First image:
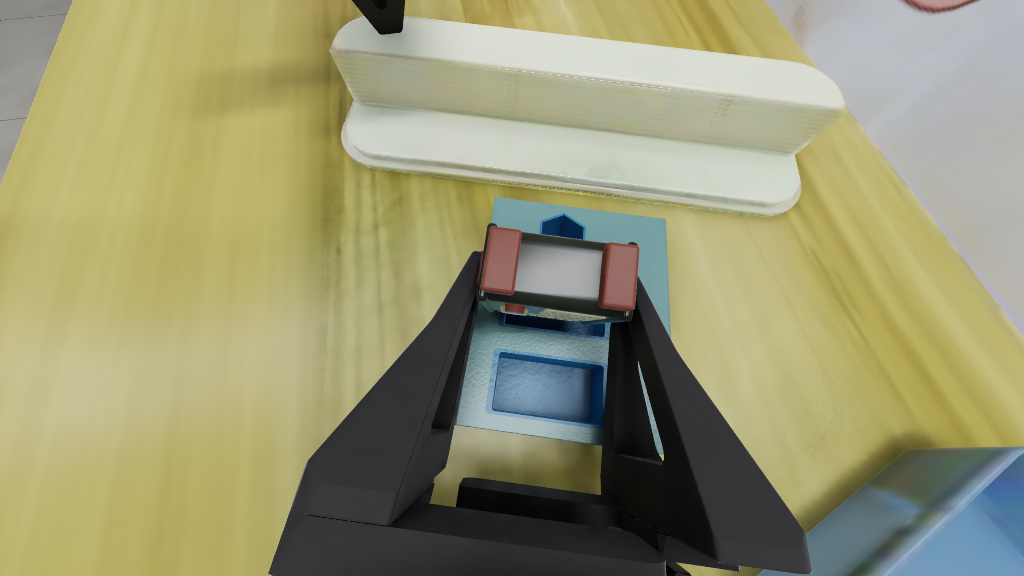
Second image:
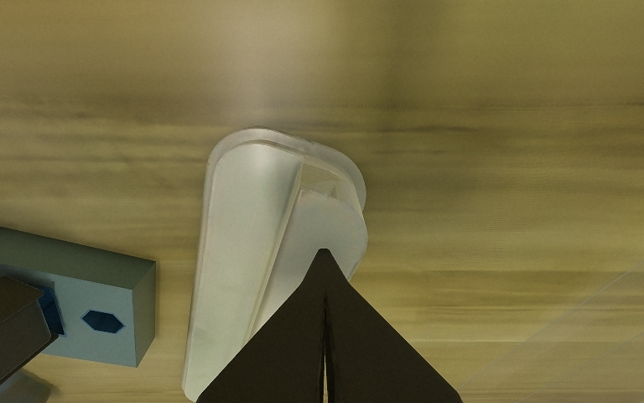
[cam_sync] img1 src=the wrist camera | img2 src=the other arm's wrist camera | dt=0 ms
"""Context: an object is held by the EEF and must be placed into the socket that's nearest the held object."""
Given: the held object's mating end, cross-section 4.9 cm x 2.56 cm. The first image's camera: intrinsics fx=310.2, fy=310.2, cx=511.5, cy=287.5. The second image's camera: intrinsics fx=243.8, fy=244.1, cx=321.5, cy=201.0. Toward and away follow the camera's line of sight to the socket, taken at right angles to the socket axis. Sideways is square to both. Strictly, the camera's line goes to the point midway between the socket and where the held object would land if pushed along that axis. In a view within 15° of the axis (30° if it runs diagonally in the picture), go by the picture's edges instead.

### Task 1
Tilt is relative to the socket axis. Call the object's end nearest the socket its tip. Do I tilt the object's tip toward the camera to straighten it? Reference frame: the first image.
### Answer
Yes.

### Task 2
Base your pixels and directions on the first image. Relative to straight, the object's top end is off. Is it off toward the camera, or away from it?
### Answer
toward

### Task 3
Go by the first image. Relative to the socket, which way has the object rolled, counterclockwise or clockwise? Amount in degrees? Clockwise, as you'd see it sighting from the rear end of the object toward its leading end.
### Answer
0°

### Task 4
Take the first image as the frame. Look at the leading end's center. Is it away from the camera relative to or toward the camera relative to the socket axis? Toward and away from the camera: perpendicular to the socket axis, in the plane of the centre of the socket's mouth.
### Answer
away

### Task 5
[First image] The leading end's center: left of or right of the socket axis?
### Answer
left

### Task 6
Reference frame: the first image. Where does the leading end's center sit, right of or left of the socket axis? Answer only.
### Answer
left
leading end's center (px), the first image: [539, 293]
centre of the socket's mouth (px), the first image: [556, 304]
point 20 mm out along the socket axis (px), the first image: [563, 291]
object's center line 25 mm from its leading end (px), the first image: [545, 286]
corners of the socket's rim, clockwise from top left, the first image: [510, 274], [606, 287], [604, 337], [503, 323]
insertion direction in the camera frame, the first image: [-0.03, 0.34, 0.94]
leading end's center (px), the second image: [36, 306]
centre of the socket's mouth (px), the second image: [35, 310]
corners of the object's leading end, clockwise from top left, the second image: [7, 273], [46, 289], [61, 334], [28, 320]
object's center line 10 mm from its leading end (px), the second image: [16, 320]
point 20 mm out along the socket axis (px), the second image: [1, 341]
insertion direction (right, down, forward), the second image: [-0.01, -0.51, 0.86]
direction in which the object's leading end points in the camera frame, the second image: [0.19, -0.45, 0.88]
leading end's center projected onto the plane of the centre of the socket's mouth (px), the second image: [40, 303]
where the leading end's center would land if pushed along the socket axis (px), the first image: [539, 294]

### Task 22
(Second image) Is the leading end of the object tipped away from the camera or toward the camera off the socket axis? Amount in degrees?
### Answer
7° toward

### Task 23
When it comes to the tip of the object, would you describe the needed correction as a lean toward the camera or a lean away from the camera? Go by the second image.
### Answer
Away
